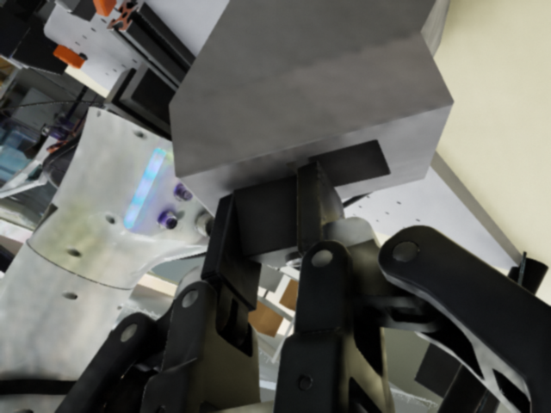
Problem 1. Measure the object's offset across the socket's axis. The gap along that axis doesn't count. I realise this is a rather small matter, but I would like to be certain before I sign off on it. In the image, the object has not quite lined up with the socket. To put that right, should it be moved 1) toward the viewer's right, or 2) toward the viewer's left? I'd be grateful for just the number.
1
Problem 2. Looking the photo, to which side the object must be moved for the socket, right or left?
Right
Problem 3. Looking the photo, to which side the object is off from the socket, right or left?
Left
